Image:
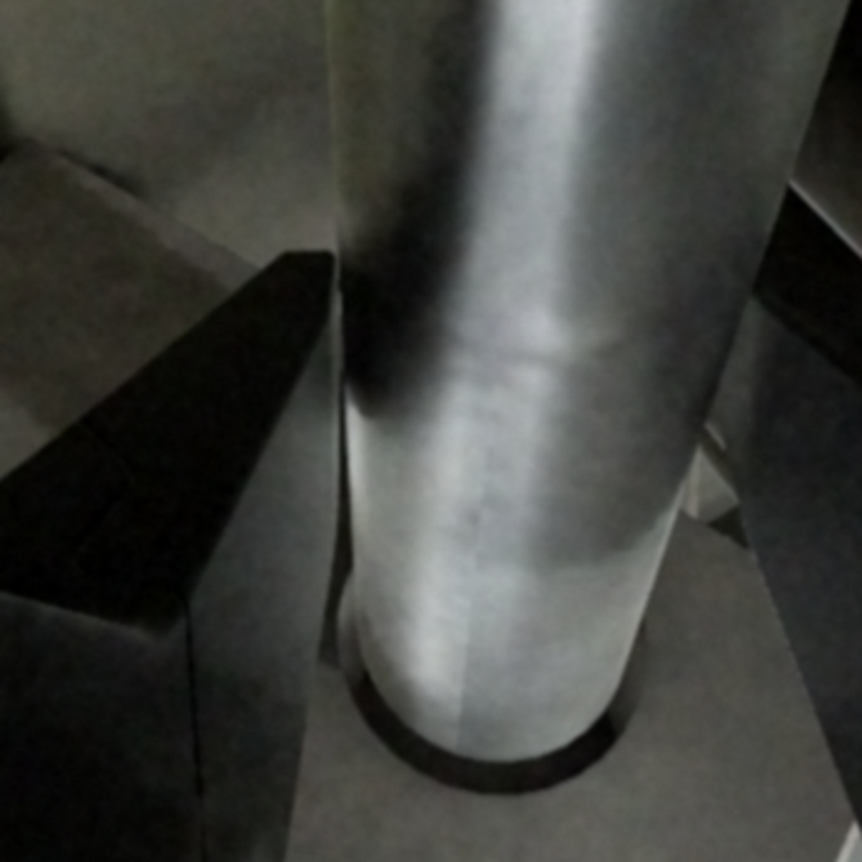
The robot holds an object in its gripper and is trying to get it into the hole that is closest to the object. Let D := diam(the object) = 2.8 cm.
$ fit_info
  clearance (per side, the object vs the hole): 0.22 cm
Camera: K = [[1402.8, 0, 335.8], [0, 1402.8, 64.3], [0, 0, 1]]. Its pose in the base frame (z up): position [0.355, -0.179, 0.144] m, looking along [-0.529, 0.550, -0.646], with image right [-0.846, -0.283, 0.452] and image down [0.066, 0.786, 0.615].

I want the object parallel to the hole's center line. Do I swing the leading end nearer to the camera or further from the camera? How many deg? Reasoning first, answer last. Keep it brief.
Leading end at (491, 621)
50 mm back along its center line: (523, 379)
If it were straight, that would be at (516, 351)
The difference has a component of 26.5 px nearer to the camera
At about 10.71 px/mm, that's 26.5 / 10.71 = 2.5 mm
Its rear end leans asin(2.5 / 50) = 3° that way, so its leading end points further from the camera
So: Nearer, 3 degrees
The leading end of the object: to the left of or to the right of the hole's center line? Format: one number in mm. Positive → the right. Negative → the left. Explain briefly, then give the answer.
Leading end at (491, 621), hole at (491, 630)
Gap along the axis ≈ 1.5 mm
Pushed straight in, it lands at (490, 627)
Its miss has a component of 0.9 px to the left
Scale that way ≈ 9.57 px/mm
Offset = 0.9 / 9.57 = 0.1 mm
So: -0.1
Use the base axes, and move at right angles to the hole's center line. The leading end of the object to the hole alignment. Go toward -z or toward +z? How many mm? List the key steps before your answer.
Move to the right ≈ 0.1 mm, along [-0.75, -0.29, 0.60]
Move further from the camera ≈ -0.3 mm, along [-0.56, -0.21, -0.80]
z: 0.1 × 0.6 + -0.3 × -0.8 = 0.3 mm
So: +z, 0.3 mm
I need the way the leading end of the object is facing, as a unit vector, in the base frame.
[-0.37, 0.93, -0.05]
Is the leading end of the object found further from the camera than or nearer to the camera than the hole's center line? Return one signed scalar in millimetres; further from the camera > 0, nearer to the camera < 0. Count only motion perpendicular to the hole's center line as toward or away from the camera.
0.3
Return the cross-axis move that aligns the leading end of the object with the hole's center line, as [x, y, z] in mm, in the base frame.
[0.1, 0.0, 0.3]
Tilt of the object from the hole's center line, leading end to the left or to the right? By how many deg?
Left, 1 degree
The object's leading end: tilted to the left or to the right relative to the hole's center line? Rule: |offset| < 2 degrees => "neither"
neither
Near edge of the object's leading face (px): (477, 763)
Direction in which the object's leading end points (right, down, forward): [0.03, 0.67, 0.74]
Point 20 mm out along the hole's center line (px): (499, 540)
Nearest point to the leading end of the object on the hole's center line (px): (491, 624)
